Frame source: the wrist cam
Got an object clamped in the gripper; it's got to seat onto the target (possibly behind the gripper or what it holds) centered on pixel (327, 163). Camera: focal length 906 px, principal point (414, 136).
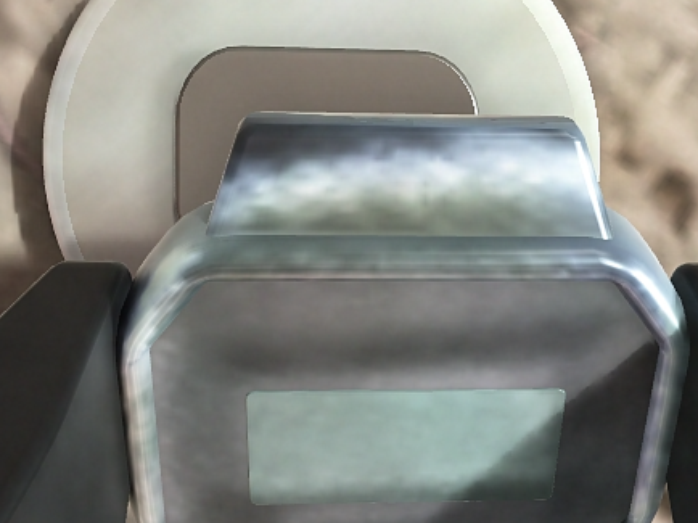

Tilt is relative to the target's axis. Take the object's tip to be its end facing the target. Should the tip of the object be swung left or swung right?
It should be swung right.
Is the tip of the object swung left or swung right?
It's swung left.
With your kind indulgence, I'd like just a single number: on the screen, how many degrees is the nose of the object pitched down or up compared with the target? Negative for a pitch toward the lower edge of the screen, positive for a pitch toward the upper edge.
+17°
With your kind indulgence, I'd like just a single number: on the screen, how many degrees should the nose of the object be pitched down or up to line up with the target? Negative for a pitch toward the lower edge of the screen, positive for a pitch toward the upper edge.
-17°
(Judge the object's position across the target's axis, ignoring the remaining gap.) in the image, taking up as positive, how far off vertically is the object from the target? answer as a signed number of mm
-10 mm
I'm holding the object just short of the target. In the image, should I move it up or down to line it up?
up
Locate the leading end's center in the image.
(400, 366)
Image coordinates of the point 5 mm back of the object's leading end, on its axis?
(404, 416)
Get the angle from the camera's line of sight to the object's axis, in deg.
38
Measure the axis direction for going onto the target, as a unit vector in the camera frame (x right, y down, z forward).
[-0.03, -0.13, 0.99]
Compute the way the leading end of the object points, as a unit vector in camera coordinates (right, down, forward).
[-0.06, -0.40, 0.91]
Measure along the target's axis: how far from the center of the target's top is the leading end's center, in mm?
Can't tell exactly from nearly end-on: probably 21 to 32 mm. A side view would help.
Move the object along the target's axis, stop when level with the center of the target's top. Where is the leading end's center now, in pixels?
(397, 259)
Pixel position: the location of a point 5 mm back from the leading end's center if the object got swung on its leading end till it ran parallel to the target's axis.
(401, 396)
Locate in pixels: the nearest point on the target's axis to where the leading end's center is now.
(298, 228)
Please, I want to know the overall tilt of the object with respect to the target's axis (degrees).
17
